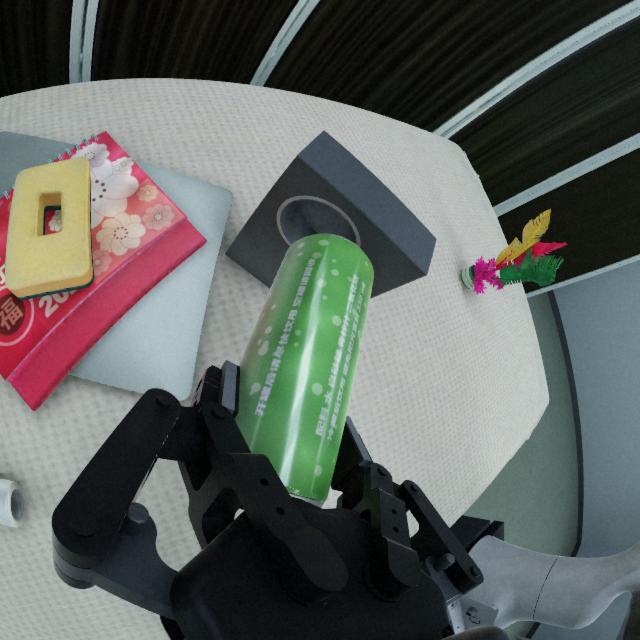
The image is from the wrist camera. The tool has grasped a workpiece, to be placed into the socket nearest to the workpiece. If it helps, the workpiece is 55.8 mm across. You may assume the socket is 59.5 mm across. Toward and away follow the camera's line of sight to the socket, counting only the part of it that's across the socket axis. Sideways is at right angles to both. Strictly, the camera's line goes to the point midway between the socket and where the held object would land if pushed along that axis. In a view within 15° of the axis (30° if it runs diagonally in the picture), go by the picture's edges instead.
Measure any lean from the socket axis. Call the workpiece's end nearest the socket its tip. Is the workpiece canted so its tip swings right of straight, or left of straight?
Left

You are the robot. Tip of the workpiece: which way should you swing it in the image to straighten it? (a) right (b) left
a

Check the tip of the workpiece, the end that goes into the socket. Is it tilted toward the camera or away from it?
Away from it

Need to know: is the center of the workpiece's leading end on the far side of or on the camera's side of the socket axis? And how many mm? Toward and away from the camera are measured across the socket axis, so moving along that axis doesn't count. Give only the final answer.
camera's side, 14.6 mm

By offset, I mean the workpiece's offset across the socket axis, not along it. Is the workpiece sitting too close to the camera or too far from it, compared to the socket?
Too close
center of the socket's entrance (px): (316, 233)
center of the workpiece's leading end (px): (330, 262)
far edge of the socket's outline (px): (305, 255)
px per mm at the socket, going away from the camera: 0.9
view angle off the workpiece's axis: 47 deg
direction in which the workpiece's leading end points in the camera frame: [0.23, -0.81, 0.54]
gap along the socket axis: 27.7 mm
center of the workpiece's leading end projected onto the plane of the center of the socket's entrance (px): (346, 234)
